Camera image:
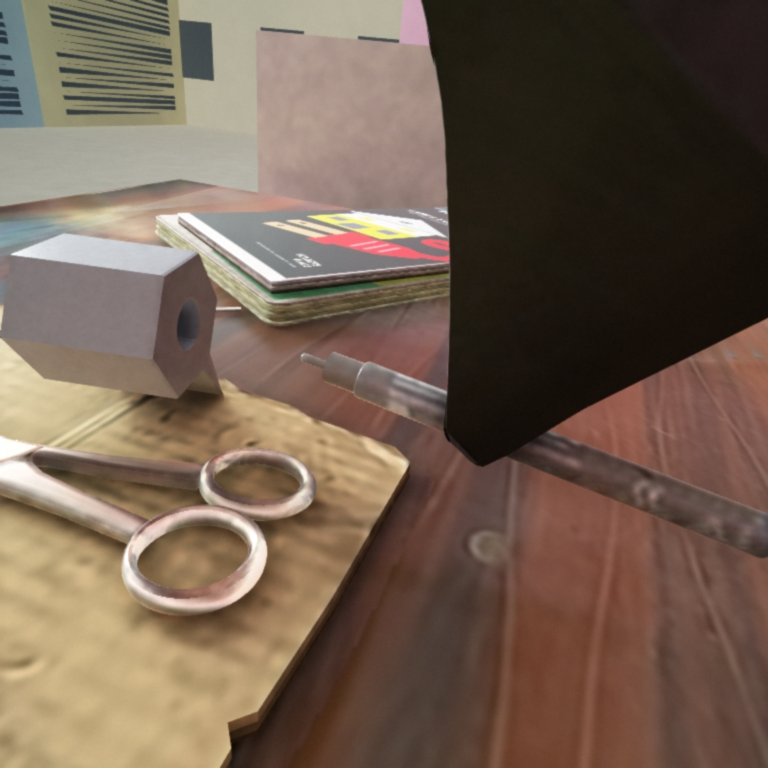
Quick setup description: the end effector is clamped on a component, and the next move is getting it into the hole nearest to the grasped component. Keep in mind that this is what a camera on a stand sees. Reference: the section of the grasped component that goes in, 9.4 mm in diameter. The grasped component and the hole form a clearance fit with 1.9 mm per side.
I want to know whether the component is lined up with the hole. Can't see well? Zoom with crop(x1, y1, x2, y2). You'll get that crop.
crop(110, 170, 440, 500)
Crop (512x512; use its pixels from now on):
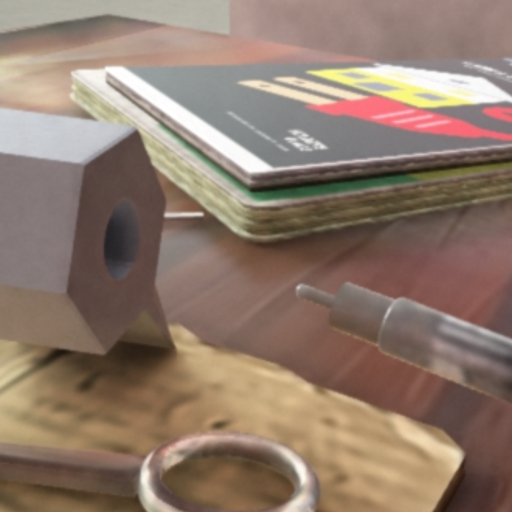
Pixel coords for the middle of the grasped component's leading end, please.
(296, 289)
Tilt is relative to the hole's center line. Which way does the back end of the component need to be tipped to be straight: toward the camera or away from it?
The back end needs to be tipped away from the camera.
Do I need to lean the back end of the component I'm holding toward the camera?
No.
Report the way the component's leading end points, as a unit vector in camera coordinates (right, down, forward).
[-0.91, -0.35, 0.21]
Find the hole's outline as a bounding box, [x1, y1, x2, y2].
[103, 201, 139, 280]
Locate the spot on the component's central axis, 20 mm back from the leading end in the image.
(408, 332)
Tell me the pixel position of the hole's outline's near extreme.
(104, 238)
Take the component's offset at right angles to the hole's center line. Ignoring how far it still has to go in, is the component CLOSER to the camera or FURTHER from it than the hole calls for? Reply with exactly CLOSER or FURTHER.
CLOSER
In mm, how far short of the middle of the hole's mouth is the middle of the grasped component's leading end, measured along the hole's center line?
30.4 mm
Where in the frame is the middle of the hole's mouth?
(122, 241)
